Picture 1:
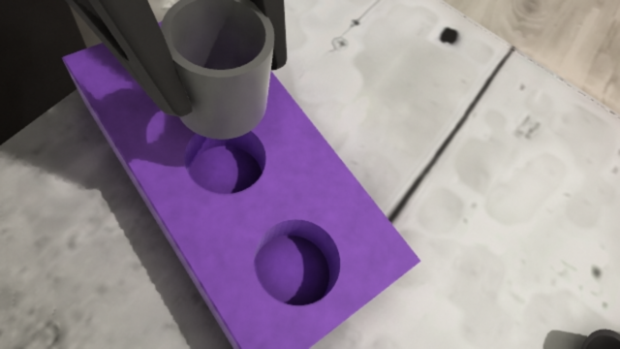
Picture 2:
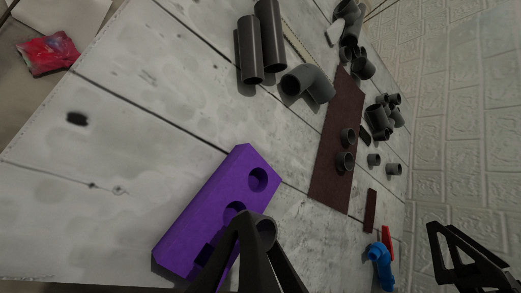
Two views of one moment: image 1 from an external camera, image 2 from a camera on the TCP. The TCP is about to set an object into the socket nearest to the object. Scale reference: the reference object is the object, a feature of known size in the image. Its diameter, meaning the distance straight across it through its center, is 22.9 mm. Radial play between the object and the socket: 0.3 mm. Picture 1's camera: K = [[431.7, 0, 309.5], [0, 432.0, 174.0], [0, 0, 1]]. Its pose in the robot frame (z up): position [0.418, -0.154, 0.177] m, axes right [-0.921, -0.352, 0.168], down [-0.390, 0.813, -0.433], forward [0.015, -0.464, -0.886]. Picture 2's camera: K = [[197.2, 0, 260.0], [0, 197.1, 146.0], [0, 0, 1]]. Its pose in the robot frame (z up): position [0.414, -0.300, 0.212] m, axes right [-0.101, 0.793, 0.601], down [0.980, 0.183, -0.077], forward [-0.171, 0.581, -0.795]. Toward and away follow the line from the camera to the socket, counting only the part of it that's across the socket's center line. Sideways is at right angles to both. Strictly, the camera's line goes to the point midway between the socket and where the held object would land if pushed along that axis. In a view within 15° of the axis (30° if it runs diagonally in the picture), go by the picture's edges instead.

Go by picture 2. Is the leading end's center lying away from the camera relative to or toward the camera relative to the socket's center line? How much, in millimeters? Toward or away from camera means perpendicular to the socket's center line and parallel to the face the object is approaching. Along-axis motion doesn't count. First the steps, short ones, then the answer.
Picture 2: leading end at (244, 225), socket at (235, 215)
Picture 1: leading end at (221, 100), socket at (225, 156)
Let g be the gap along the axis, d the offset away from picture 2's camera, and s the offset downward in picture 2
s ≈ 4.2 mm
In picture 2 it looks 9.2 mm out along the axis: 0.54 g + 0.84 d - 0.02 s = 9.2
In picture 1 it looks 14.5 mm out along the axis: 0.47 g - 0.61 d + 0.64 s = 14.5
Solving: g = 21.5 mm, d = -2.8 mm
Final answer: 2.8 mm toward
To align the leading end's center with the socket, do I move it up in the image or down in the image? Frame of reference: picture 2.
up
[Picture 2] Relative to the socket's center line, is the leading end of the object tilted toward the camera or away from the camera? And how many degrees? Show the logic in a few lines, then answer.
If it were straight, the object would be seen about 36° from end-on
It's seen about 36° from end-on
Its back end leans 36 - 36 = 0°
Final answer: 0 degrees
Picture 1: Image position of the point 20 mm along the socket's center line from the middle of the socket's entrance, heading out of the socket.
(225, 119)
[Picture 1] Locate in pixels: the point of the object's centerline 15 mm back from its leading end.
(219, 61)
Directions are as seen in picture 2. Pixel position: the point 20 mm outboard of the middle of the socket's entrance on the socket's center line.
(248, 220)
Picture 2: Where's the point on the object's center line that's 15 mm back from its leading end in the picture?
(256, 230)
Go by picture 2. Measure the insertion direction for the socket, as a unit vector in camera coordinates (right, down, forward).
[-0.60, 0.08, 0.80]
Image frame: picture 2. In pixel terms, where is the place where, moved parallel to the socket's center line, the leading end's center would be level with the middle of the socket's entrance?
(230, 218)
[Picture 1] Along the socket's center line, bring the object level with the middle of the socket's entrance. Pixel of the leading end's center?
(222, 142)
